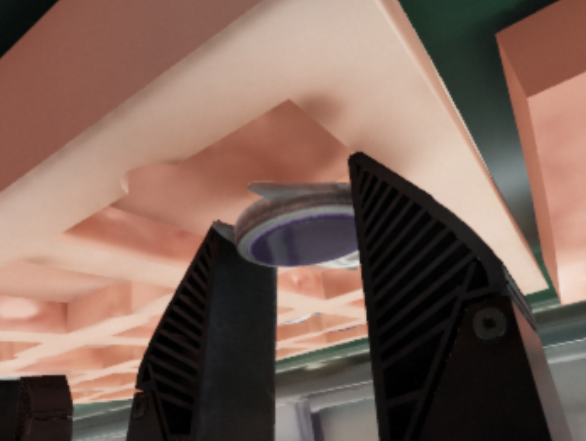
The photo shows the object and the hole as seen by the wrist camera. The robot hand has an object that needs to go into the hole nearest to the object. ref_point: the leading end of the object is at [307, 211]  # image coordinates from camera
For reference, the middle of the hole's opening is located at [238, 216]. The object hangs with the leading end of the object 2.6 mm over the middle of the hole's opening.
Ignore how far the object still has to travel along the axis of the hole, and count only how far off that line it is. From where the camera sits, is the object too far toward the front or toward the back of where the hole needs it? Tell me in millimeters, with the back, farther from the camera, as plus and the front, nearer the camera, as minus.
-2.7 mm
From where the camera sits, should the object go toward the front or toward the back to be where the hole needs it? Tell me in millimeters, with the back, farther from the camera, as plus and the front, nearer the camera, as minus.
+2.7 mm
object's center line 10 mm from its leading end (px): [313, 243]
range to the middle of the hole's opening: 12.2 cm
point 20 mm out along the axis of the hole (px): [245, 282]
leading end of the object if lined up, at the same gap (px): [239, 224]
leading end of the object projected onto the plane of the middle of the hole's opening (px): [306, 203]
